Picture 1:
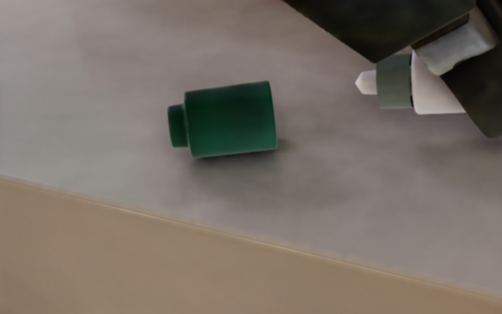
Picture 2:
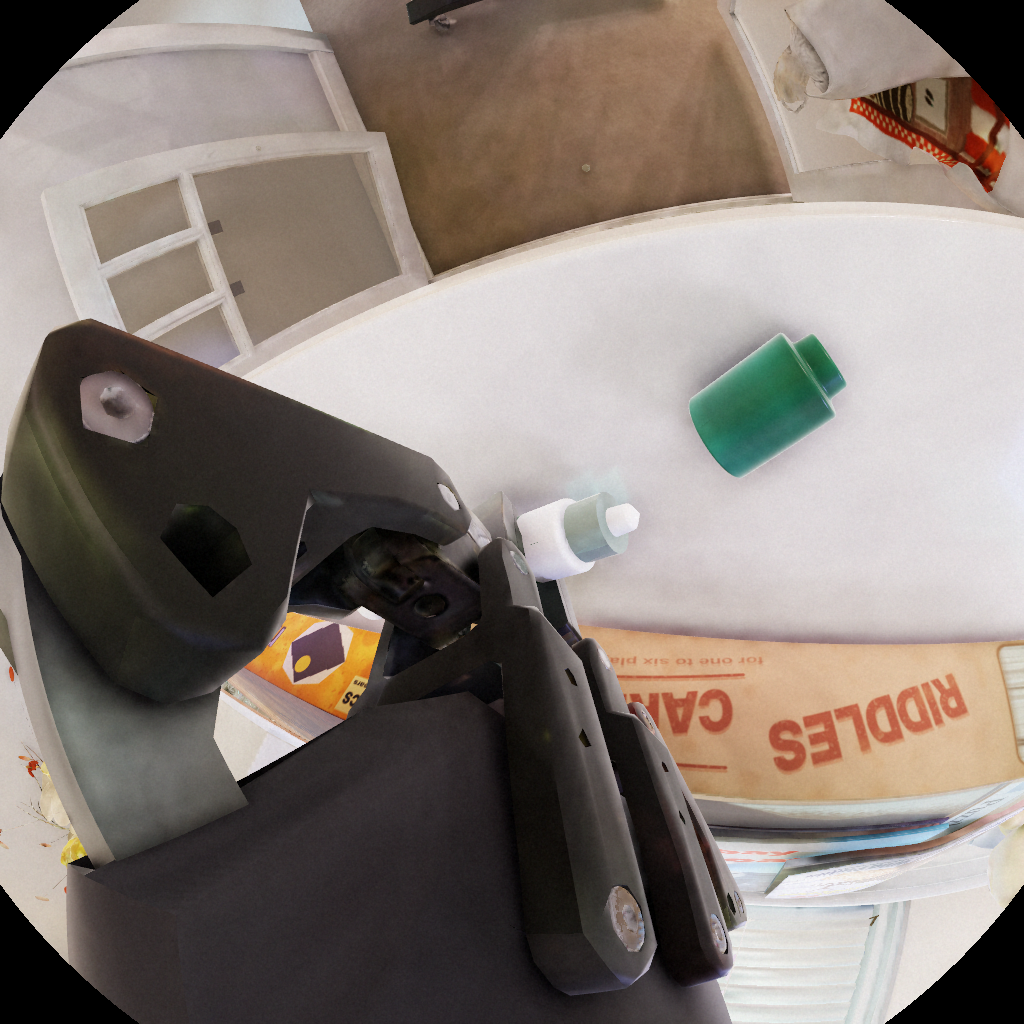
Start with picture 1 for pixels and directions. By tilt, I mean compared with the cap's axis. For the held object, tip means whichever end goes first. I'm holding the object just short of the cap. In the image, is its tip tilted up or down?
Up
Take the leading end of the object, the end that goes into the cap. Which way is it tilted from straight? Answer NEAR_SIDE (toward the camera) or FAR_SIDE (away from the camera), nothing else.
FAR_SIDE
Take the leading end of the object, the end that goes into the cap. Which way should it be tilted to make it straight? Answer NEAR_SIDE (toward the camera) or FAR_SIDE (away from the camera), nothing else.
NEAR_SIDE
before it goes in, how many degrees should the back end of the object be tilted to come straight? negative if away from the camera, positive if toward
-14°
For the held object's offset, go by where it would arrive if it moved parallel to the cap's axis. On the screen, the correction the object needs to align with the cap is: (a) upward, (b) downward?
(b) downward
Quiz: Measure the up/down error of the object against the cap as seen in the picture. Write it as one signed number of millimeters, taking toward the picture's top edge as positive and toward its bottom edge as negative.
+5.7 mm
